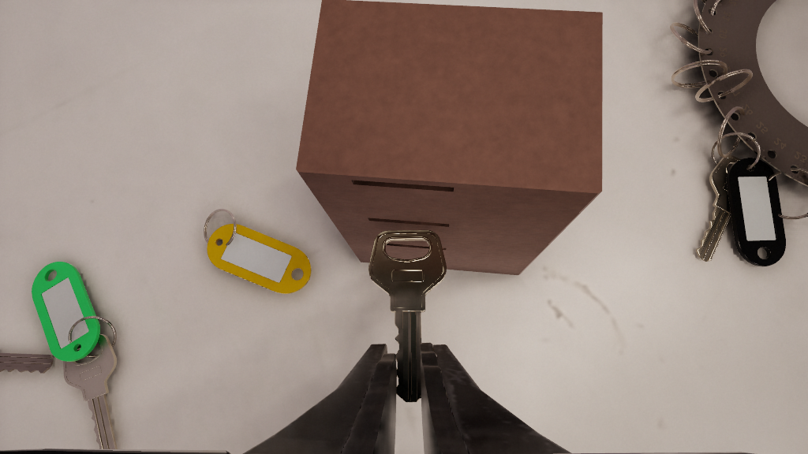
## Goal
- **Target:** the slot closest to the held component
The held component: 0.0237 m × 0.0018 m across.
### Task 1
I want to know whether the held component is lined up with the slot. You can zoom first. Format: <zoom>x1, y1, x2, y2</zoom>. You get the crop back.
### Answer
<zoom>300, 144, 610, 454</zoom>
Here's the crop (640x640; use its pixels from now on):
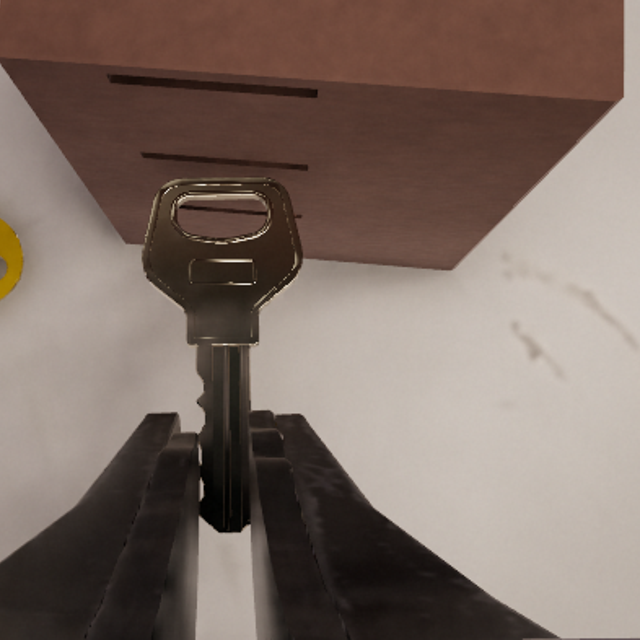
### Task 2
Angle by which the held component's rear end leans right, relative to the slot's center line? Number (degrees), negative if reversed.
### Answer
6
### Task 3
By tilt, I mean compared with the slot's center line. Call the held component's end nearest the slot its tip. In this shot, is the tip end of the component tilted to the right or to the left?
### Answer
It's tilted to the left.
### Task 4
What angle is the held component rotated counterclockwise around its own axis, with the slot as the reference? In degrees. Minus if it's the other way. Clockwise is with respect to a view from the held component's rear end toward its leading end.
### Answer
-1
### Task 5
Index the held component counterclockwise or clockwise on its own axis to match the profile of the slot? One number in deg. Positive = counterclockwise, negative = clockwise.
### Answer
1
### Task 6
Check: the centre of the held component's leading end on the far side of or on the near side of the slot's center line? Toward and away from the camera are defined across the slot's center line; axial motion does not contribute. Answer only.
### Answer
Far side
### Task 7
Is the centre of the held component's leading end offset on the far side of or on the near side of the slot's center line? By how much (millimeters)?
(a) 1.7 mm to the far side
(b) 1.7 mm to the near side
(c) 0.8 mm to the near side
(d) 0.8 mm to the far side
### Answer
a
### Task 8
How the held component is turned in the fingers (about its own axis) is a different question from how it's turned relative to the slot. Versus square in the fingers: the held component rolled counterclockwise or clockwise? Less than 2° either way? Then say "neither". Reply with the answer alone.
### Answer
neither
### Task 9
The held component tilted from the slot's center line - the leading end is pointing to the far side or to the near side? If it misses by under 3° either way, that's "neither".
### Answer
Far side
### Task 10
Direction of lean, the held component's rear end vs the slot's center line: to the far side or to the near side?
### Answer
Near side
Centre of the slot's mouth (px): [224, 161]
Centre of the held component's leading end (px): [221, 179]
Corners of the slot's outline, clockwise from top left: [140, 152], [308, 165], [307, 170], [142, 157]
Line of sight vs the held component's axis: 67°
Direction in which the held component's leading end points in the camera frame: [-0.01, -0.92, 0.39]
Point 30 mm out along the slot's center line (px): [205, 361]
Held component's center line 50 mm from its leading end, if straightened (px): [188, 523]
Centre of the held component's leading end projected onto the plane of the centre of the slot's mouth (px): [222, 164]
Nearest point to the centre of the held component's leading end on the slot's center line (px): [222, 177]
